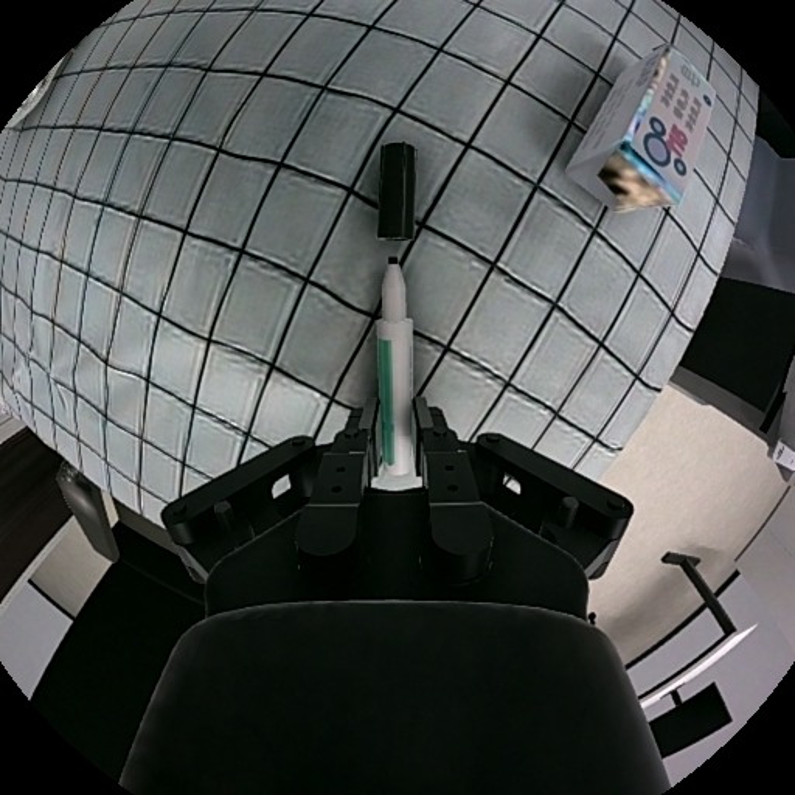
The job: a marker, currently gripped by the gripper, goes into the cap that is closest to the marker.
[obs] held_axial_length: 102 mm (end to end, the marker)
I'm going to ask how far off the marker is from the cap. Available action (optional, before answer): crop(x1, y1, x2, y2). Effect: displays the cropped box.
crop(310, 180, 470, 340)
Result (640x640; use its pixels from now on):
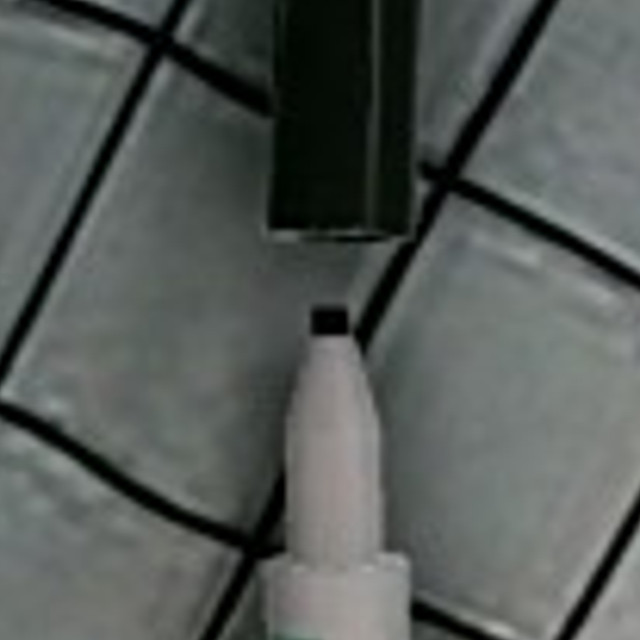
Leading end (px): x=330, y=307

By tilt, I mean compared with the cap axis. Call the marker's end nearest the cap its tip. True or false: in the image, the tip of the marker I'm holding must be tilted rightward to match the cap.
True

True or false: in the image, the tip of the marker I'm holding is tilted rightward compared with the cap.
False
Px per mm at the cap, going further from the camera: 0.8
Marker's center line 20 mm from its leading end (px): x=334, y=493
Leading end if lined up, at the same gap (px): x=337, y=307
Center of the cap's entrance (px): x=340, y=237
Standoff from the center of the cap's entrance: 7.6 mm
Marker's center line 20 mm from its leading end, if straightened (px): x=324, y=493
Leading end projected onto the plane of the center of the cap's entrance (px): x=332, y=237
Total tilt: 3°
